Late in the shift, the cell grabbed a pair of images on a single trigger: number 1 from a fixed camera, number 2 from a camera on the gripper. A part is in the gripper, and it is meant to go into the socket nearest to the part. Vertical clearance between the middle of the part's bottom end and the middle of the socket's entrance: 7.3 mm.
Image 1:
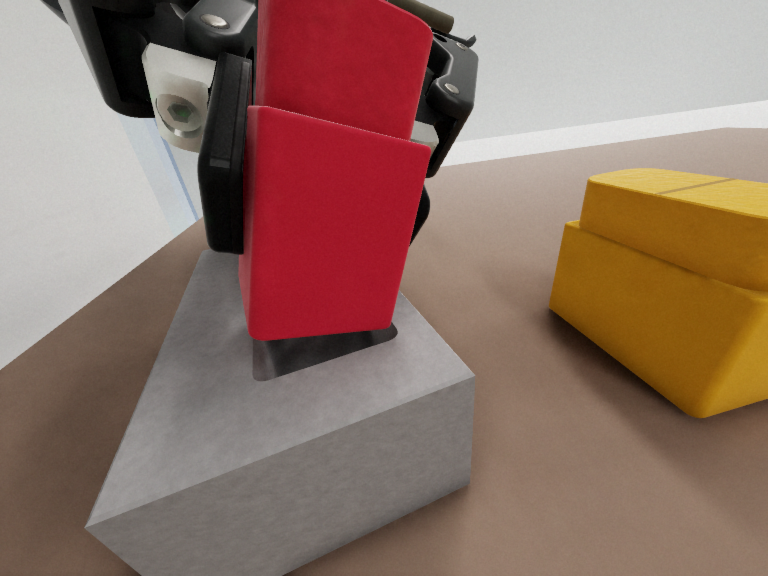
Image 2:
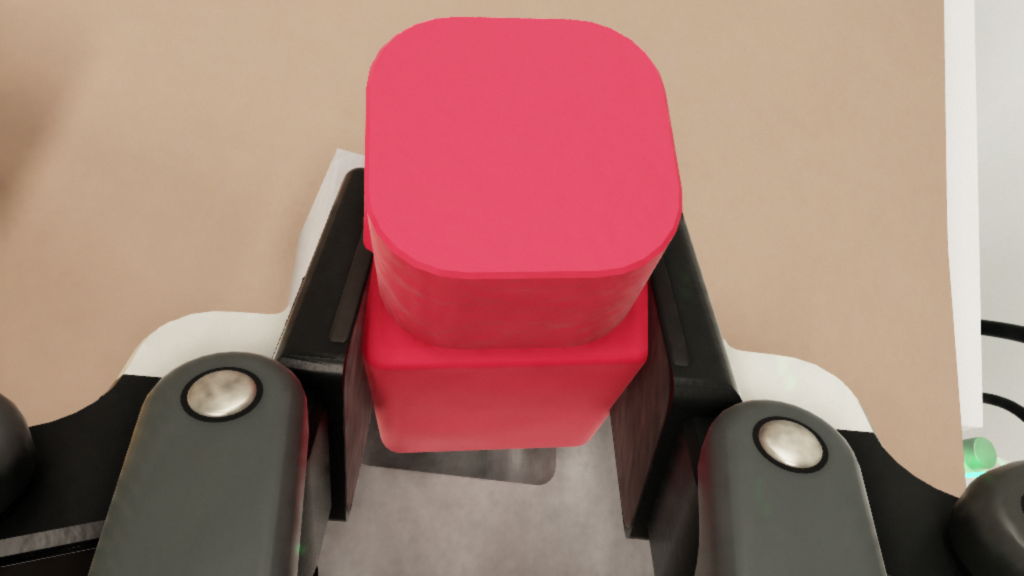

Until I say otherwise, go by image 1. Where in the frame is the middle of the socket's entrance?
[318, 319]
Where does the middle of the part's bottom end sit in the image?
[311, 299]
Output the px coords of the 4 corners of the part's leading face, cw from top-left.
[237, 272], [348, 273], [394, 329], [249, 343]
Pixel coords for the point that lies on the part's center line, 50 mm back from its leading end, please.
[341, 52]
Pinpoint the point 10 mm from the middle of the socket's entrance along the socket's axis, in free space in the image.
[310, 286]
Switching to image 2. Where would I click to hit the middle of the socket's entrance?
[464, 369]
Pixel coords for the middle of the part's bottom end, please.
[485, 348]
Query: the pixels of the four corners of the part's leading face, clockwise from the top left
[382, 256], [577, 254], [595, 446], [380, 454]
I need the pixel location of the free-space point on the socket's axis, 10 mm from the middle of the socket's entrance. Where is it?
[488, 352]
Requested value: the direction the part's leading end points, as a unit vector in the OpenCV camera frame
[-0.09, 0.40, 0.91]
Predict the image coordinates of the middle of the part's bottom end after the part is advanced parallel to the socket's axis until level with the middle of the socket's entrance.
[467, 360]
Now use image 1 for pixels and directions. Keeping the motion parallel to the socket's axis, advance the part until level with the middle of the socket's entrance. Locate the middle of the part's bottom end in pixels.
[317, 323]
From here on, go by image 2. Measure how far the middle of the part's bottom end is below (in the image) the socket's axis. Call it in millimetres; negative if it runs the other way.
-1.5
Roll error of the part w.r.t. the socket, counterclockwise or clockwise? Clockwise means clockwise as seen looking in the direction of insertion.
counterclockwise
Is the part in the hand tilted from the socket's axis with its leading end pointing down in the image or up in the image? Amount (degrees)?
down, 3°
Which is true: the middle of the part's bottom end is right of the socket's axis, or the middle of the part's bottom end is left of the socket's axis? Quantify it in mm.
right, 0.6 mm
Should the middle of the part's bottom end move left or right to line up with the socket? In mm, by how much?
left, 0.6 mm
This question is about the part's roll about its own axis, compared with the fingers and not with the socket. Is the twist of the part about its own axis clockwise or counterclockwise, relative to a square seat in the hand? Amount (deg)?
counterclockwise, 7°
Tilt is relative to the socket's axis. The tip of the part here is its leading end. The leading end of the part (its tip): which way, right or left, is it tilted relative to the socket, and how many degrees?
Right, 18°
